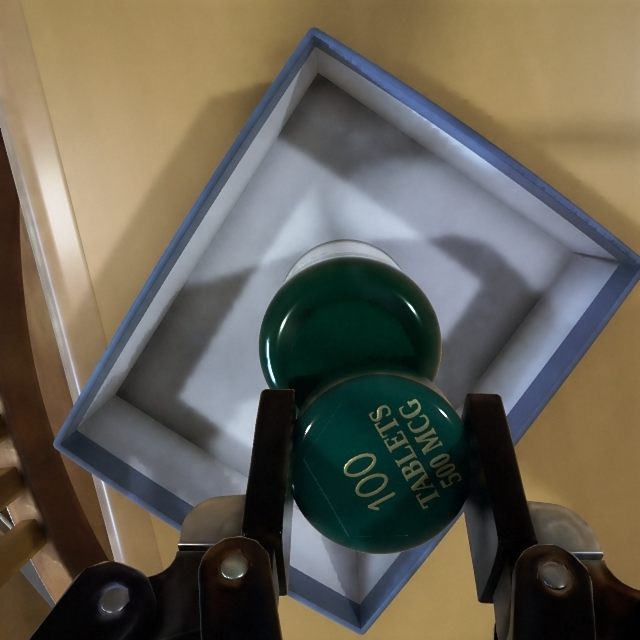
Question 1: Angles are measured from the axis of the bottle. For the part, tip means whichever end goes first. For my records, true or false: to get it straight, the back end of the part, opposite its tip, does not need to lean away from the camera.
False
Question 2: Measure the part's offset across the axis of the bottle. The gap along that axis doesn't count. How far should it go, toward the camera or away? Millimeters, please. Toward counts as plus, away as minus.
+17.0 mm
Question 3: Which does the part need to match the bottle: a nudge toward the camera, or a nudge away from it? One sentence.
It needs a nudge toward the camera.
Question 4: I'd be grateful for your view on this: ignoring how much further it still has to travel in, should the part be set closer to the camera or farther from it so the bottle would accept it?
closer
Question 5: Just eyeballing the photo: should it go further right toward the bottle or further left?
It should go further left.
